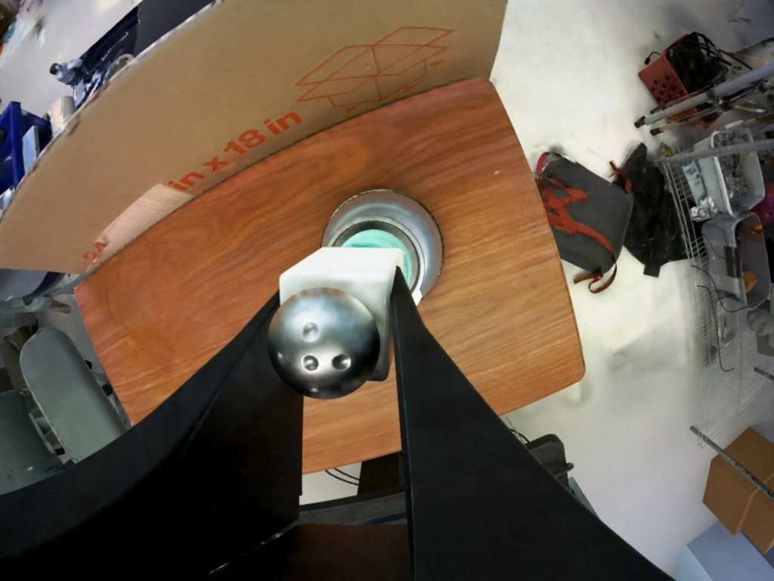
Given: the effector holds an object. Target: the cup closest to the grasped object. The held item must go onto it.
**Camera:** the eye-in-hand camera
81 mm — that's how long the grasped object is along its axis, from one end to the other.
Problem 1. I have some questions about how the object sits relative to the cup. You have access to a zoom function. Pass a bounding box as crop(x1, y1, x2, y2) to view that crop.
crop(270, 210, 480, 420)
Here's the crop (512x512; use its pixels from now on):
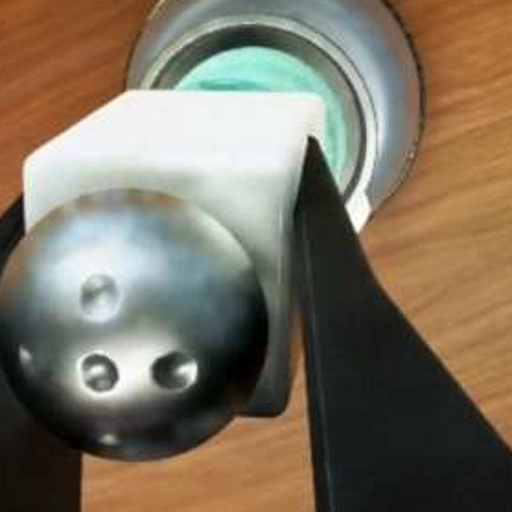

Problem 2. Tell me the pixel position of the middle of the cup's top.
(223, 185)

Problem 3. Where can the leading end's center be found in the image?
(222, 190)

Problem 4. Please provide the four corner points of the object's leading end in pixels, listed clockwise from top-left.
(124, 88), (326, 92), (320, 290), (127, 282)

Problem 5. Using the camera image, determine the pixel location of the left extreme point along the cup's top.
(120, 184)

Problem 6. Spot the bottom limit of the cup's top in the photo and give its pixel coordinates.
(225, 287)

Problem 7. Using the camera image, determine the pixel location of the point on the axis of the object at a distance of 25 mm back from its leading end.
(200, 222)

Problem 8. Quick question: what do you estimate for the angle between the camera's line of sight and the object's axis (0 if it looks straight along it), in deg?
13

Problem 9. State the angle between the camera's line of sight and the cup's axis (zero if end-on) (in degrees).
12

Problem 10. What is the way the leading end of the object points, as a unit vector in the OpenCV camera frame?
[0.05, -0.19, 0.98]

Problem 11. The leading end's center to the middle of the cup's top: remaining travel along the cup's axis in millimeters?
Unclear from nearly end-on: roughly 0 to 7 mm. A look from the side would settle it.

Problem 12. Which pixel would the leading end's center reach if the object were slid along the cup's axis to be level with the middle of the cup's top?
(225, 186)

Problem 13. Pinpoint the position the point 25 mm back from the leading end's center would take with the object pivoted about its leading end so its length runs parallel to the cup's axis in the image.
(203, 220)

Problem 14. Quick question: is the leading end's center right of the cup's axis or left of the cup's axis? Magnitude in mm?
0.4 mm right

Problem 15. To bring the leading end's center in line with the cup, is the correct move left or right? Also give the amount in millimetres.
0.4 mm left

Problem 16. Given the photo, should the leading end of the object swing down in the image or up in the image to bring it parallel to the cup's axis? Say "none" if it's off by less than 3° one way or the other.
none

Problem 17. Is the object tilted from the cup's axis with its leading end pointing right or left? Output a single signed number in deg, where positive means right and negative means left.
1

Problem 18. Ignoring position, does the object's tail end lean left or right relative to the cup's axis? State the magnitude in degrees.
1° left

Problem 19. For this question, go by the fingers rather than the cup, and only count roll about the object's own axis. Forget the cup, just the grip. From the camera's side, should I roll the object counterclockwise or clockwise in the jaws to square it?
counterclockwise

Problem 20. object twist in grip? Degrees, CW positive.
+8°

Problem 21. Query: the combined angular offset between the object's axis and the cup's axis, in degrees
1
